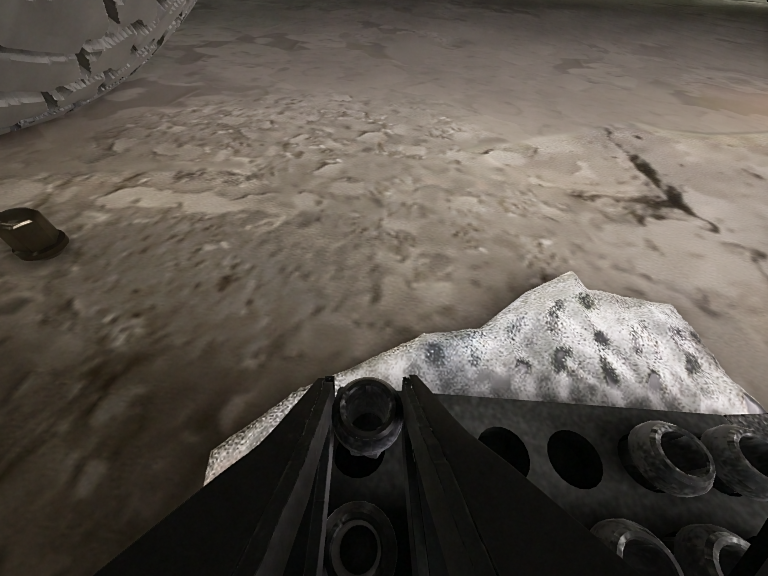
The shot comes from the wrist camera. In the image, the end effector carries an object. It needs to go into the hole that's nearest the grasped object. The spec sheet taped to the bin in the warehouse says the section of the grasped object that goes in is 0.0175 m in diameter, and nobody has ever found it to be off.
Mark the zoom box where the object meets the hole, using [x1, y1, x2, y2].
[280, 390, 420, 530]
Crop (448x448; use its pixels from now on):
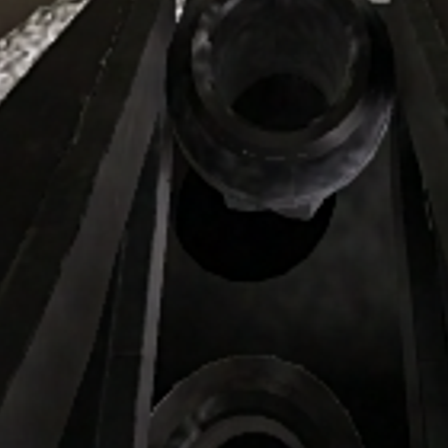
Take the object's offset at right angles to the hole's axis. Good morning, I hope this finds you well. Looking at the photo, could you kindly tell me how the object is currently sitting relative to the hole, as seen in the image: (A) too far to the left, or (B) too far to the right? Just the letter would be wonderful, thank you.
B
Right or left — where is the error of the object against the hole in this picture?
Right
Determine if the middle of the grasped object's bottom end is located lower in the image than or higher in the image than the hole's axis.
Higher
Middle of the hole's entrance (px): (252, 183)
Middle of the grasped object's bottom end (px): (279, 139)
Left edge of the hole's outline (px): (166, 182)
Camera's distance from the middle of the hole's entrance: 12.0 cm
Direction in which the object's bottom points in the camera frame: [-0.05, 0.64, 0.76]
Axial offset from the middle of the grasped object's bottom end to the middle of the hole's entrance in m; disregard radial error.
Can't tell exactly when looking along the axis: roughly 0.0000 to 0.0110 m. A look from the side would settle it.
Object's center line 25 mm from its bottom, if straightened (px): (281, 62)
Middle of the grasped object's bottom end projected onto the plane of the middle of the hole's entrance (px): (279, 142)
